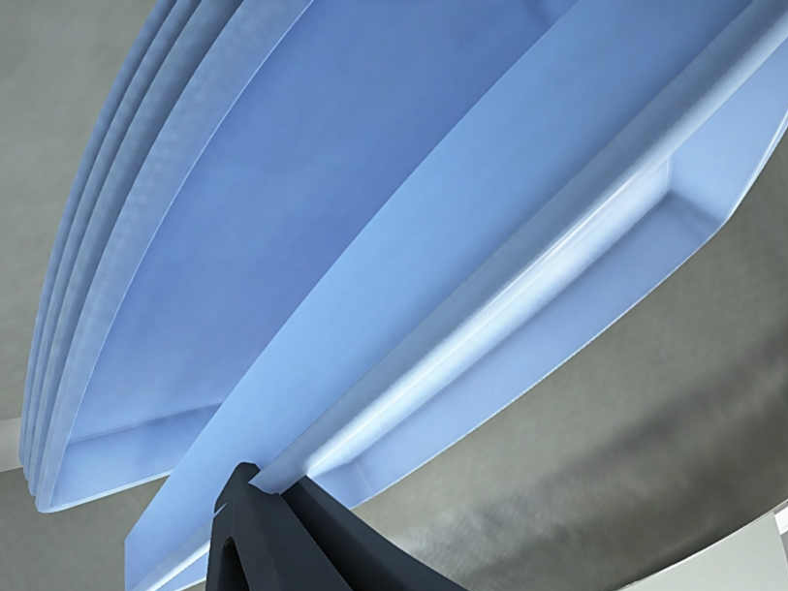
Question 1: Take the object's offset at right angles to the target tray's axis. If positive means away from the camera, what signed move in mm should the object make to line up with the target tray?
-7 mm
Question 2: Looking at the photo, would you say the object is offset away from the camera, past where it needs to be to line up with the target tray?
Yes
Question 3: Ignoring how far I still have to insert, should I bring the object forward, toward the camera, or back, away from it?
I should bring it forward.
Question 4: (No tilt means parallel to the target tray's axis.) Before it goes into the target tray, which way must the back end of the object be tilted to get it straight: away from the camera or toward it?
The back end must be tilted 5° away from the camera.
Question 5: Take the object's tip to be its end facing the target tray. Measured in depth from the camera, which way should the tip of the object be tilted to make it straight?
Toward the camera
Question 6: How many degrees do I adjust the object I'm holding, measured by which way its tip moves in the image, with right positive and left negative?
3°
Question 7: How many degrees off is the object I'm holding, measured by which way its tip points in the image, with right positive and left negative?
-3°
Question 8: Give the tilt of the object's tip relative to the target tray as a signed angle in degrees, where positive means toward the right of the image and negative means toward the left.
-3°
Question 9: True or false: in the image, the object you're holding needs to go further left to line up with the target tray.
True
